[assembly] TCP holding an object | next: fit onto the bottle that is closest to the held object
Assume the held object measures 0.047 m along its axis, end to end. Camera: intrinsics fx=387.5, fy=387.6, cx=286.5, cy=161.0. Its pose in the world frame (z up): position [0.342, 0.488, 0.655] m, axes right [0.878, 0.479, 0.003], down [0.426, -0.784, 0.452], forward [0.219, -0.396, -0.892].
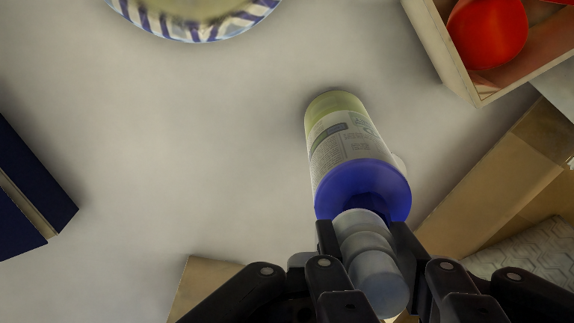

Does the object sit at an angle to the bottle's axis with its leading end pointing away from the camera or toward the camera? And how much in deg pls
14° away
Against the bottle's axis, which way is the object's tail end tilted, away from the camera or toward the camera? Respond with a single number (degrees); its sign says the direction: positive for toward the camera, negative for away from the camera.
14
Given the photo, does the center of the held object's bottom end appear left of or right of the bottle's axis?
Left
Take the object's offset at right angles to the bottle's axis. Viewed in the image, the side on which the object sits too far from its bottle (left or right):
Left
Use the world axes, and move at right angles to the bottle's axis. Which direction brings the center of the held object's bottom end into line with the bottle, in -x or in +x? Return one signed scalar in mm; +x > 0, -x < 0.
8.8
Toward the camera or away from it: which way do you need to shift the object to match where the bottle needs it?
Away
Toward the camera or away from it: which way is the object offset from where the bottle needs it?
Toward
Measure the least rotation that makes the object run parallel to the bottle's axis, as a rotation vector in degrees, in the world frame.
[13, 7, 0]
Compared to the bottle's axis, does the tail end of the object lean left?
No
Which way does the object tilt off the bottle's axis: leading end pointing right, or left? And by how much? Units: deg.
4° left
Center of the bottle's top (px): [369, 226]
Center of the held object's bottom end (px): [356, 237]
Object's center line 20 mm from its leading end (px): [365, 257]
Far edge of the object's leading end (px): [365, 264]
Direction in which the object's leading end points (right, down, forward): [0.00, -0.21, 0.98]
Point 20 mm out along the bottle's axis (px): [378, 254]
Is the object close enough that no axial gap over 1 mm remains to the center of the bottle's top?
No
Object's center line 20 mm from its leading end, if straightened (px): [365, 269]
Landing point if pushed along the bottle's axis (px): [352, 221]
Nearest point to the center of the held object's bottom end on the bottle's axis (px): [374, 242]
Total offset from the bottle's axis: 8.9 mm
